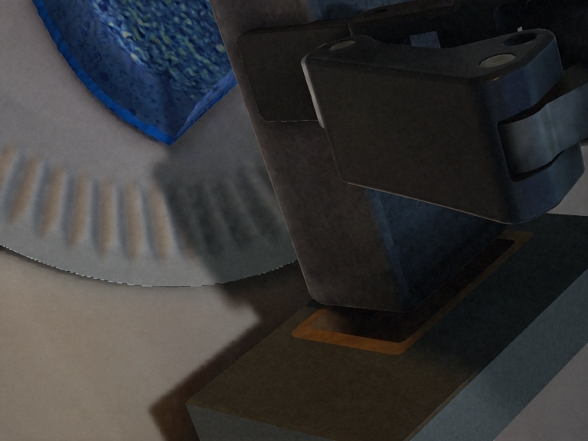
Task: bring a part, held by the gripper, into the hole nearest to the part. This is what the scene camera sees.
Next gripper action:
Shift the part 1.7 mm left and 4.0 mm closer to the camera. Then guide it straight in.
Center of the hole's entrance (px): [413, 283]
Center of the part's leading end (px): [415, 268]
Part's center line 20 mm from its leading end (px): [394, 199]
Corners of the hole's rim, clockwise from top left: [306, 327], [423, 231], [517, 240], [402, 343]
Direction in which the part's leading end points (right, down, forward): [0.30, 0.89, 0.35]
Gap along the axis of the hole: 2.1 mm
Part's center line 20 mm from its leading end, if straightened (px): [394, 200]
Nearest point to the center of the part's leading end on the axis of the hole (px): [411, 276]
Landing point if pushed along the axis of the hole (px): [417, 275]
